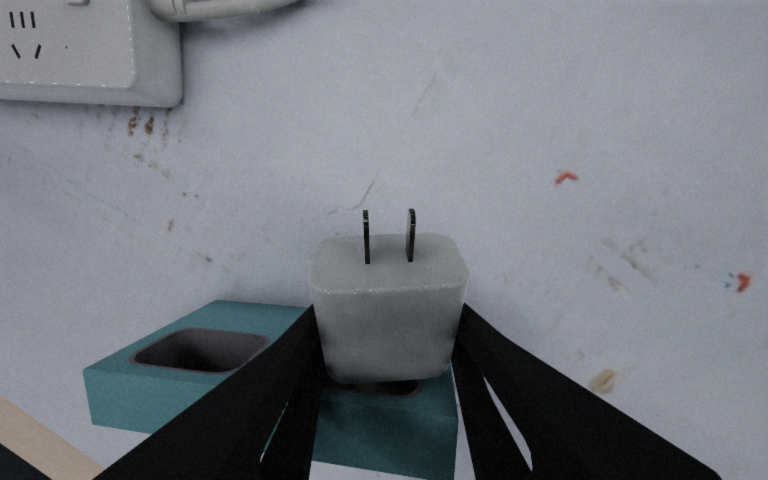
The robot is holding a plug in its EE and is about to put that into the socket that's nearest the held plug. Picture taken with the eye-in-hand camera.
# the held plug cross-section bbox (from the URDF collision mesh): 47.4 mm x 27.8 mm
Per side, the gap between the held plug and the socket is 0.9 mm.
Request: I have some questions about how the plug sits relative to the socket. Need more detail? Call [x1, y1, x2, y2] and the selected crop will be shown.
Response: [220, 130, 550, 460]
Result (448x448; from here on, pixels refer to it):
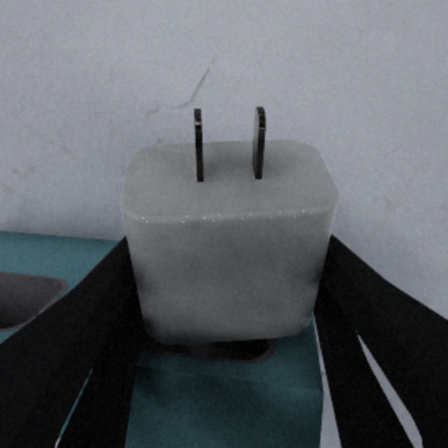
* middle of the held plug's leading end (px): (226, 299)
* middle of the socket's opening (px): (189, 319)
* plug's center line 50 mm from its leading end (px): (228, 167)
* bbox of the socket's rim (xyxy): [90, 286, 271, 364]
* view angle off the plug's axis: 34°
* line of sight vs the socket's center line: 56°
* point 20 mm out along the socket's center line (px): (189, 258)
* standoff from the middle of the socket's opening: 7.1 mm
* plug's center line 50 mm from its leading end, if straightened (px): (231, 134)
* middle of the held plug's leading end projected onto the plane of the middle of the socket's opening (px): (226, 321)
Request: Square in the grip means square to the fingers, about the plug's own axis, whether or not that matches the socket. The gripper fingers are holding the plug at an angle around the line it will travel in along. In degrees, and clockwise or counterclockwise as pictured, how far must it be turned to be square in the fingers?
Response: 3 degrees, clockwise
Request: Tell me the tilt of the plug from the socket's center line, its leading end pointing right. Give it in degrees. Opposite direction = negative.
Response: 2
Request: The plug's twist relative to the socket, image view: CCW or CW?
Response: CCW
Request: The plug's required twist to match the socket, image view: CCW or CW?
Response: CW
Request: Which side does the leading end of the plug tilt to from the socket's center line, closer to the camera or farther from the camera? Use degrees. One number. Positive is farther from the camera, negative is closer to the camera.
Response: 24
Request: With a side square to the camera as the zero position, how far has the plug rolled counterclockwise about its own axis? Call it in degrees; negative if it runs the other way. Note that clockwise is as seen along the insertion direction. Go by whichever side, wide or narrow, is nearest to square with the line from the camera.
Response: 5
